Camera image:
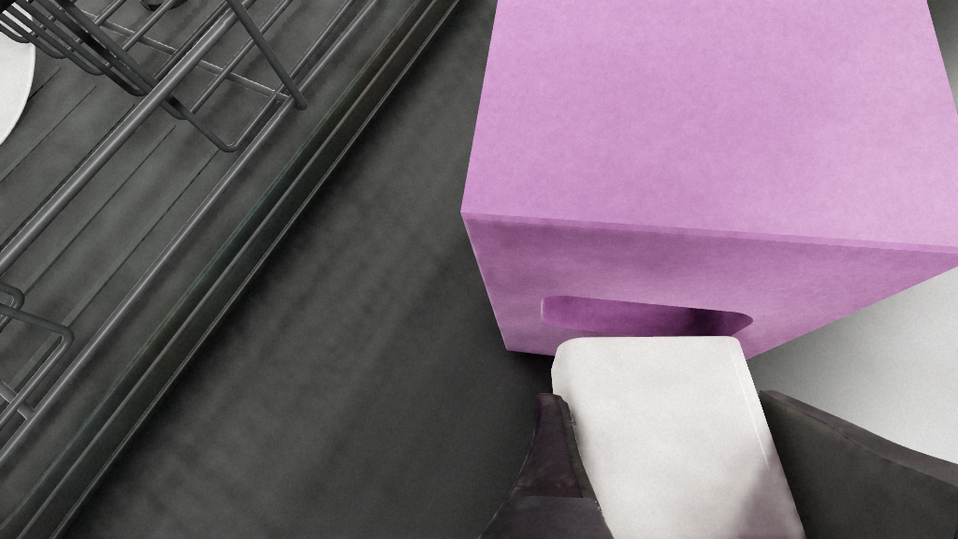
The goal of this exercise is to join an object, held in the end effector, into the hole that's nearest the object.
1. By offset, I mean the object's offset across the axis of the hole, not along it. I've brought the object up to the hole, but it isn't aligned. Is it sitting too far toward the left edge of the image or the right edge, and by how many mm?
The right edge, 0.8 mm
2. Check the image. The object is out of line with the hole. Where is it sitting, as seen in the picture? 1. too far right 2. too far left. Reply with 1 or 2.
1
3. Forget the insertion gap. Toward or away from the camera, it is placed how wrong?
Too far away from the camera
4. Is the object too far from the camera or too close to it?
Too far from the camera, by 12.1 mm.
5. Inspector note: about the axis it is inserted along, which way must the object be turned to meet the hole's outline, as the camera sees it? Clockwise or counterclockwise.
counterclockwise
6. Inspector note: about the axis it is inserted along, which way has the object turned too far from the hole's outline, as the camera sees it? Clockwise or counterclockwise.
clockwise
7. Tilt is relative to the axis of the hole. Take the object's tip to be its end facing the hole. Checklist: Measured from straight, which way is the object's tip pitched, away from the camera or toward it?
The tip is pitched 10° away from the camera.
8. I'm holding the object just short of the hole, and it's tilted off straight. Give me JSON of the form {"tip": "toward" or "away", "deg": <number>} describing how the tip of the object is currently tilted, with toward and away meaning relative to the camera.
{"tip": "away", "deg": 10}
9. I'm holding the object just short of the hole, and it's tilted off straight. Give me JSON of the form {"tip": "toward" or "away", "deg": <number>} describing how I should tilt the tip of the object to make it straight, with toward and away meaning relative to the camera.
{"tip": "toward", "deg": 10}
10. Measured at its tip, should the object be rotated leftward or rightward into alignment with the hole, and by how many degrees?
Rightward, 11°
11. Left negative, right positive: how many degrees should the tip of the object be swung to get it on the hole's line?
11°
